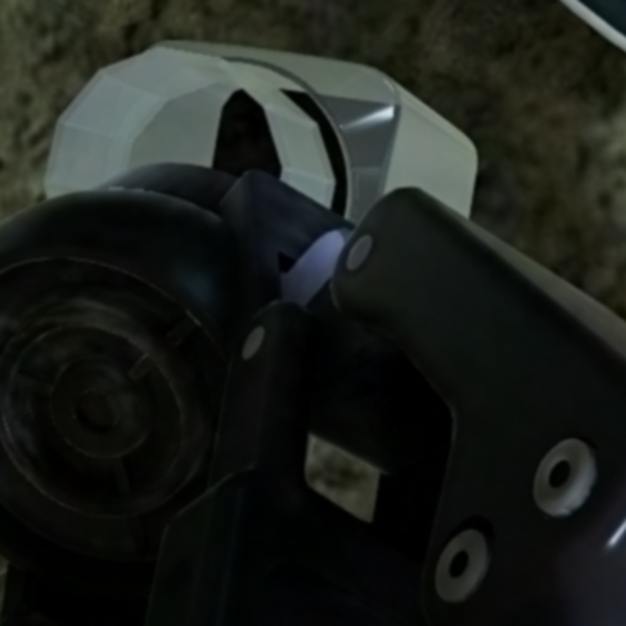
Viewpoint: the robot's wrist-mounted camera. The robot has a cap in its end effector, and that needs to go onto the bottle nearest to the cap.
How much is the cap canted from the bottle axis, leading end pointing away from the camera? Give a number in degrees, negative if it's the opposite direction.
-1

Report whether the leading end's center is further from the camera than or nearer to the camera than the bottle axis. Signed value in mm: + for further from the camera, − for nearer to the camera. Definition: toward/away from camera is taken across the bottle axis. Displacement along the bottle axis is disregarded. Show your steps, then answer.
Leading end at [186, 315], bottle at [164, 175]
Gap along the axis ≈ 10.2 mm
Pushed straight on, it lands at [207, 313]
Its miss has a component of 54.4 px nearer to the camera
Scale that way ≈ 6.04 px/mm
Offset = 54.4 / 6.04 = 9.0 mm
Final answer: -9.0

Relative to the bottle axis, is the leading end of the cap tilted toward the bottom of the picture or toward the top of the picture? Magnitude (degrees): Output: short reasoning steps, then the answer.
Leading end at [186, 315]
30 mm back along its center line: [109, 397]
If it were straight, that would be at [113, 320]
The difference has a component of 78.4 px toward the bottom of the picture
At about 7.82 px/mm, that's 78.4 / 7.82 = 10.0 mm
Its back end leans asin(10.0 / 30) = 19° that way, so its leading end points toward the top of the picture
Final answer: Up, 19 degrees
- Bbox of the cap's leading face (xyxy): [42, 162, 341, 461]
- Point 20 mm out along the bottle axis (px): [119, 166]
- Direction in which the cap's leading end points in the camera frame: [0.33, -0.24, 0.91]
